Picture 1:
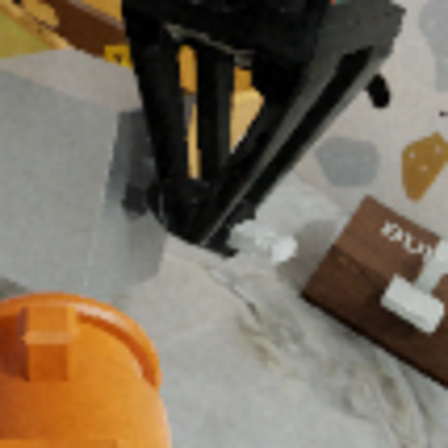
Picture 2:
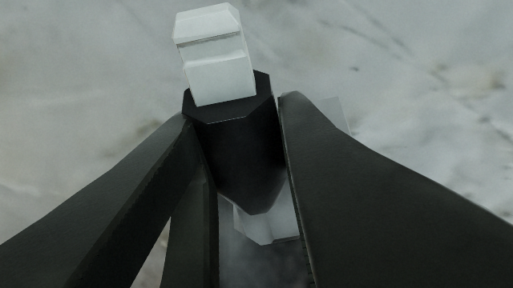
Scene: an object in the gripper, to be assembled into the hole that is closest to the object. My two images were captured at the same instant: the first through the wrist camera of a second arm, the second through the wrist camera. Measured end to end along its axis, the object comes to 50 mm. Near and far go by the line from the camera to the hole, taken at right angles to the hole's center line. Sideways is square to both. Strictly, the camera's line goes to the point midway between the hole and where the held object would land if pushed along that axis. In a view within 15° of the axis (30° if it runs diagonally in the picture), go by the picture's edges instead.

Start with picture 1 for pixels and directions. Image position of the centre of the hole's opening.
(142, 189)

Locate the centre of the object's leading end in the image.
(151, 192)

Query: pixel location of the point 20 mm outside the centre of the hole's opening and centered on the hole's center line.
(196, 210)

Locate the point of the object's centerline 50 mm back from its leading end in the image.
(288, 253)

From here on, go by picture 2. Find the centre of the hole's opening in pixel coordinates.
(275, 206)

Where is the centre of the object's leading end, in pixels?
(257, 200)

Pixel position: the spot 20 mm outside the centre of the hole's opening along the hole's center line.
(258, 148)

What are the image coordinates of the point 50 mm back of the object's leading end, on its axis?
(201, 10)

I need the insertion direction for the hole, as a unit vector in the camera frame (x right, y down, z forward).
[0.20, 0.71, 0.68]

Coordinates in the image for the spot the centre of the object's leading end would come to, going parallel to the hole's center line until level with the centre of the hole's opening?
(258, 203)

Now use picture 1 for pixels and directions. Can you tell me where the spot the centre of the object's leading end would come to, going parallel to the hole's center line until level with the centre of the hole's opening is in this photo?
(148, 191)

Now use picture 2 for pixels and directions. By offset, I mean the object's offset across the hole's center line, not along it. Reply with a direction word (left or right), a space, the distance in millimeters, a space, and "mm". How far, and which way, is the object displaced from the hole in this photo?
left 4 mm

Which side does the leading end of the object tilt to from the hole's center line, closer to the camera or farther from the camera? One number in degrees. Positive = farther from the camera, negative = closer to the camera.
-2.5

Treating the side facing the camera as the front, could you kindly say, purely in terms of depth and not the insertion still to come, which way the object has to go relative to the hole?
Toward the front

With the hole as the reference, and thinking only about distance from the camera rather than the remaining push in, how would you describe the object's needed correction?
Closer to the camera

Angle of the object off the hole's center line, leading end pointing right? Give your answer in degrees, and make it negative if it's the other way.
-0.8

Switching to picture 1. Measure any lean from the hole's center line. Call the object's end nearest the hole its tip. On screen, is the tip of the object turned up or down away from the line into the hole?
up

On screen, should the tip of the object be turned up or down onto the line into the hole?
down
